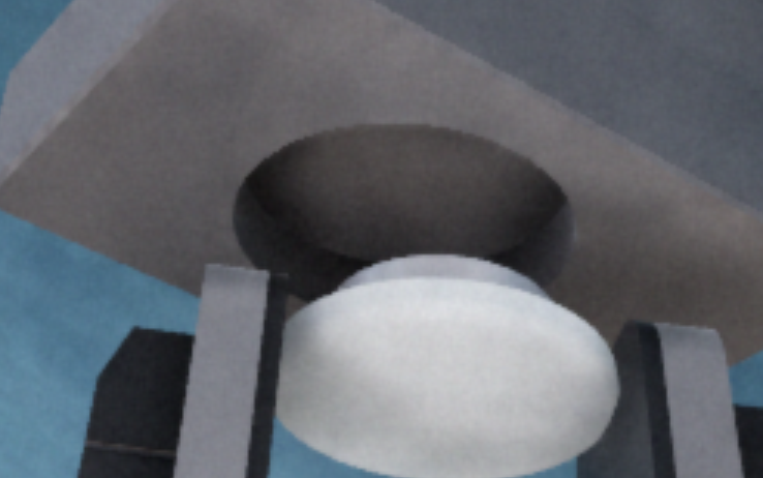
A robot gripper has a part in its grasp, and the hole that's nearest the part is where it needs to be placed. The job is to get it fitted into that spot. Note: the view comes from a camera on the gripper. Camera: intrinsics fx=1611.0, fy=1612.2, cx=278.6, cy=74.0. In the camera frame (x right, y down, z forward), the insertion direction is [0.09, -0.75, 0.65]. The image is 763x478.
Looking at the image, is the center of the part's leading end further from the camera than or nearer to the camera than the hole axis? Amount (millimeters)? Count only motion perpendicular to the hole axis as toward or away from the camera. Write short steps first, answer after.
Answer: Leading end at [442, 317], hole at [402, 231]
Gap along the axis ≈ 9.7 mm
Pushed straight in, it lands at [445, 224]
Its miss has a component of 9.1 px nearer to the camera
Scale that way ≈ 6.52 px/mm
Offset = 9.1 / 6.52 = 1.4 mm
Final answer: 1.4 mm nearer
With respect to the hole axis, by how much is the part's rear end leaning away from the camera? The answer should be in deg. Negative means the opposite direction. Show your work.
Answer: If it were straight, the part would be seen about 57° from end-on
It's seen about 59° from end-on
Its rear end leans 59 - 57 = 2° further from the camera, so its leading end points nearer to the camera
Final answer: 2
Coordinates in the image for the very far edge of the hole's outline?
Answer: [400, 324]
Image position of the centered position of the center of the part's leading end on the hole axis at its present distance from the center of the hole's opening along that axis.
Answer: [397, 323]
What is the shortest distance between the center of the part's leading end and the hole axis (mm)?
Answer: 4.0
